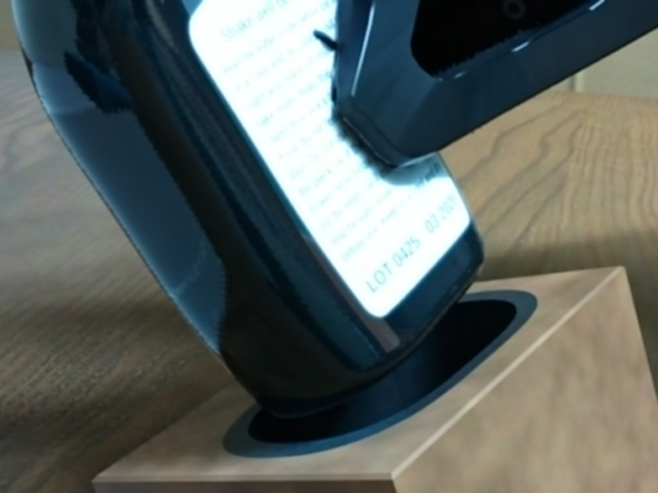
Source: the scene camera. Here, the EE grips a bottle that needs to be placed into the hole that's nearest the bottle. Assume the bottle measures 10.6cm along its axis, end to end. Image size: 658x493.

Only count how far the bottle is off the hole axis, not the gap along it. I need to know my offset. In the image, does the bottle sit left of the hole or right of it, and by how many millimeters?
Right of it, 1.2 mm
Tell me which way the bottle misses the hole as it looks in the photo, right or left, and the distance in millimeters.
Right, 1.2 millimeters
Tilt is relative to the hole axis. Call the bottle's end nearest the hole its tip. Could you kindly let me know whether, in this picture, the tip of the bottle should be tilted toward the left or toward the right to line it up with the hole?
The tip should be tilted toward the left.
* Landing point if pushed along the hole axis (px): (398, 371)
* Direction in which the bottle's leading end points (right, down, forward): [0.52, 0.80, 0.32]
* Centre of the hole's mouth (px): (388, 364)
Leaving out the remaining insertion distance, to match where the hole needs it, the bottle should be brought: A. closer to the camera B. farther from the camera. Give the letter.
B
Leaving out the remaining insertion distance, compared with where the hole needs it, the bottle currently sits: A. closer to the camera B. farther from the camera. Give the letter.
A
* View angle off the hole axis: 72.7 deg
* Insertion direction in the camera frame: [0.28, 0.90, 0.34]
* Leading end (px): (387, 337)
